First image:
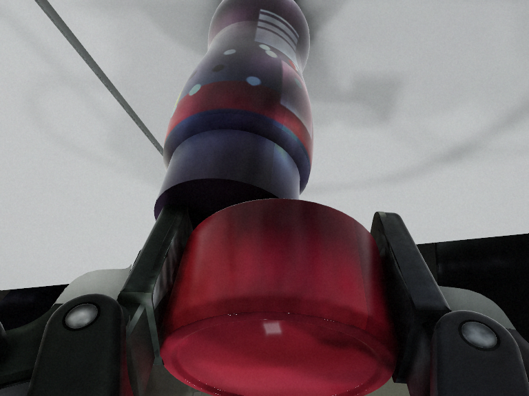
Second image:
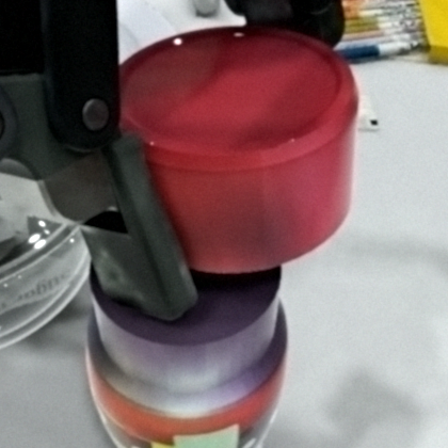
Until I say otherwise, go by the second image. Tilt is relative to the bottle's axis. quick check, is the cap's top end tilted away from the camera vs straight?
yes
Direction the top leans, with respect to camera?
Away from the camera.
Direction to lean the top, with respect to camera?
Toward the camera.
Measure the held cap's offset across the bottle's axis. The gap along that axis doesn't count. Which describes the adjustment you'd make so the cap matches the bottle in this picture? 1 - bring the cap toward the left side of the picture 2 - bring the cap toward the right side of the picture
1
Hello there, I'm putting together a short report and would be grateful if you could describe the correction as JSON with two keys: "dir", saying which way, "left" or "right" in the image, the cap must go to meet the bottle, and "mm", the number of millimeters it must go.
{"dir": "left", "mm": 11.1}
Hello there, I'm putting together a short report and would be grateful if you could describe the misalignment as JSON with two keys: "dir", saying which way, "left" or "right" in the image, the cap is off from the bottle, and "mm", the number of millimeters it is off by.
{"dir": "right", "mm": 11.1}
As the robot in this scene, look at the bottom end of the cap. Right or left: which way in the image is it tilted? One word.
right
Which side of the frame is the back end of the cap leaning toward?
Left
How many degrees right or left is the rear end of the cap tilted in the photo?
6° left.
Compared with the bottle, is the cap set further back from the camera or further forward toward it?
Further back
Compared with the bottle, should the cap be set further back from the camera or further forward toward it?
Further forward
